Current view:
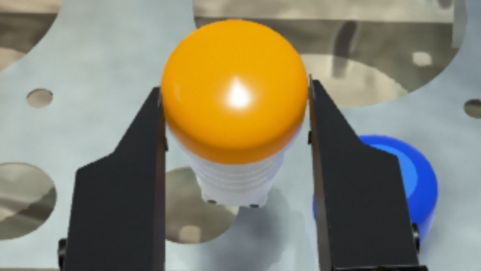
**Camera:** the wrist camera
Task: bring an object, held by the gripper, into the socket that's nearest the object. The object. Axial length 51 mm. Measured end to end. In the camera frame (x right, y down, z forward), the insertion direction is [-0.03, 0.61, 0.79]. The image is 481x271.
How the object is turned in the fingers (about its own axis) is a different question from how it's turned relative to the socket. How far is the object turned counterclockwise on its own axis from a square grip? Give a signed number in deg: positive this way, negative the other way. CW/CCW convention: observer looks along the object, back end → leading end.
-8
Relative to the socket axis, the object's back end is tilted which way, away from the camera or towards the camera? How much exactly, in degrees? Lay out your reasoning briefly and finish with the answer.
If it were straight, the object would be seen about 37° from end-on
It's seen about 23° from end-on
Its back end leans 37 - 23 = 14° towards the camera, so its leading end points away from the camera
=> Towards, 14 deg
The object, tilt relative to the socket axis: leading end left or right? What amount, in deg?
0 deg
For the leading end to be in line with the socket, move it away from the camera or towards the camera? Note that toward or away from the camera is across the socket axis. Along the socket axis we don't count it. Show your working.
Leading end at (236, 184), socket at (190, 204)
Gap along the axis ≈ 3.1 mm
Pushed straight in, it lands at (236, 192)
Its miss has a component of 9.0 px away from the camera
Scale that way ≈ 3.6 px/mm
Offset = 9.0 / 3.6 = 2.5 mm
=> Towards
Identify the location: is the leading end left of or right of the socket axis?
Right
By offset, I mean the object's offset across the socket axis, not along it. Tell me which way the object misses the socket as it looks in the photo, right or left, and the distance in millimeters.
Right, 10.3 millimeters
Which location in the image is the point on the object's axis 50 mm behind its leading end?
(234, 75)
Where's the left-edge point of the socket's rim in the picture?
(142, 206)
